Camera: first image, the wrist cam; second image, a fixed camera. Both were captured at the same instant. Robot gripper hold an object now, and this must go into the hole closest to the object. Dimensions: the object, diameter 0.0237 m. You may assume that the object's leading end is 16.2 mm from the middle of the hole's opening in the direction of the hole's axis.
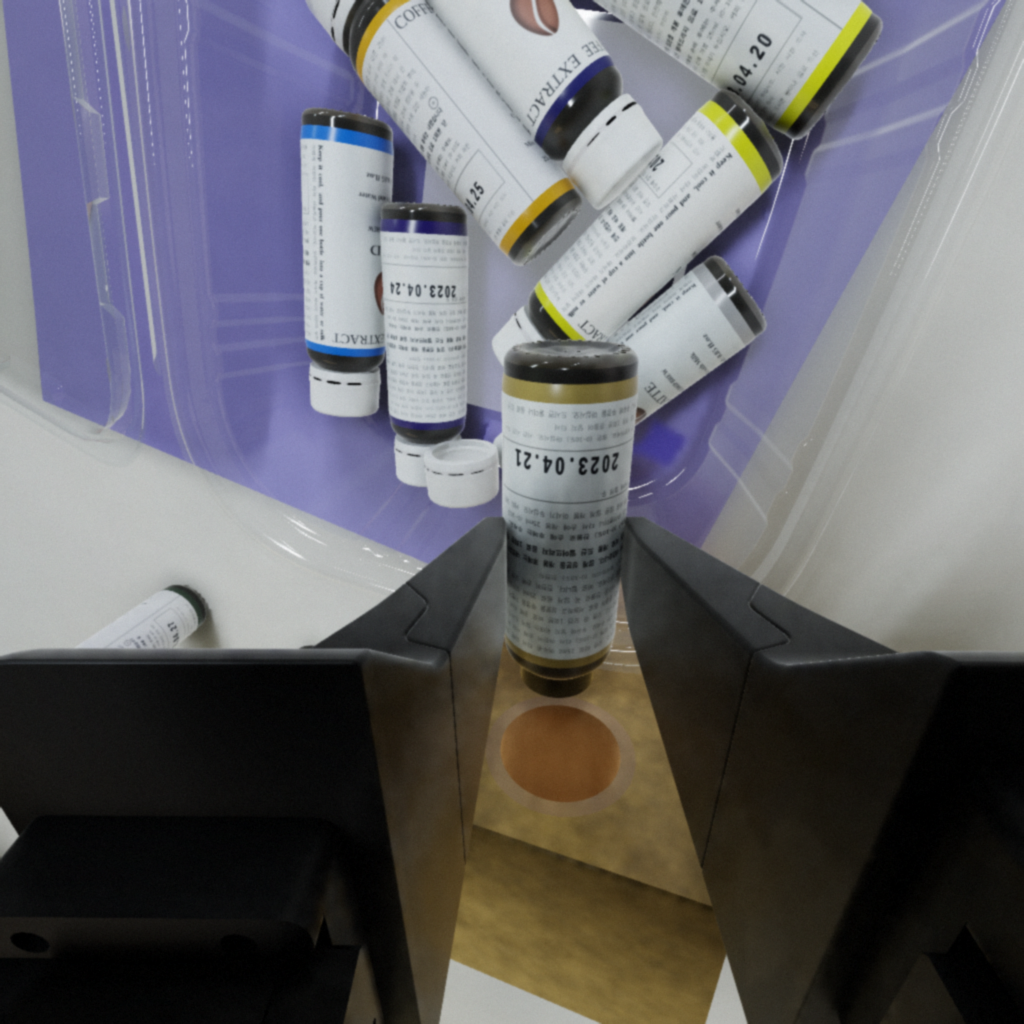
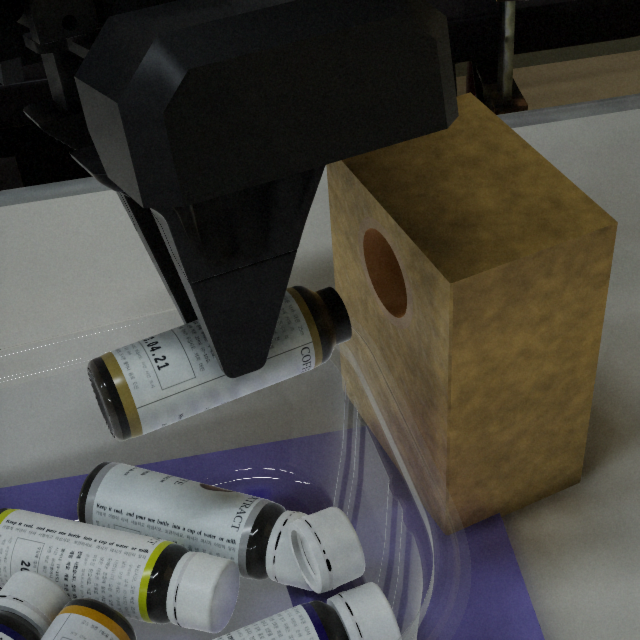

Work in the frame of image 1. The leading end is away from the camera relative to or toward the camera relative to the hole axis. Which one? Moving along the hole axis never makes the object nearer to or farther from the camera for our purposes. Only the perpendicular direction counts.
Away

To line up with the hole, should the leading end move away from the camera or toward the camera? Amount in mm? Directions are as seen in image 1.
6.2 mm toward

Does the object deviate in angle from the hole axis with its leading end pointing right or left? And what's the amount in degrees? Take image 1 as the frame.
0.6 degrees right

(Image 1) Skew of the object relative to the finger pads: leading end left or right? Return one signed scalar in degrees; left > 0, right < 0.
0.6

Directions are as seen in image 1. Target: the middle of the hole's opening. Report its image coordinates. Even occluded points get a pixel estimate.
(559, 748)

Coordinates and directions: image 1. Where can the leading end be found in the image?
(556, 672)

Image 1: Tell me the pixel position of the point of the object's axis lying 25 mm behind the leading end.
(560, 575)

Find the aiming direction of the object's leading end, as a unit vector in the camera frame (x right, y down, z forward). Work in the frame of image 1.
[0.00, 0.91, 0.42]

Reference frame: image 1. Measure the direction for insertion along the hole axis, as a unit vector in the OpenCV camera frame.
[-0.01, 0.91, 0.42]

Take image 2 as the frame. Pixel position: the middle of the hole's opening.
(384, 273)

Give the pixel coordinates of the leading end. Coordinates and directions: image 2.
(338, 313)

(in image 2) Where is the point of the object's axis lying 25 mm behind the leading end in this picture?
(257, 344)

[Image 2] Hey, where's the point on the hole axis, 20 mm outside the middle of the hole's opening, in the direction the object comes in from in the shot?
(320, 296)

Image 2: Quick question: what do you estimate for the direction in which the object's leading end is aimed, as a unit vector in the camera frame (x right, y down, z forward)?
[0.90, -0.34, 0.28]

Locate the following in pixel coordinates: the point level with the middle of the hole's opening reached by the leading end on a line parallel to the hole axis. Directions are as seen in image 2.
(390, 294)

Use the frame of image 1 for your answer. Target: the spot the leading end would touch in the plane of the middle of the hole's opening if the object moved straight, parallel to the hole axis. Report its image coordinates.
(553, 726)
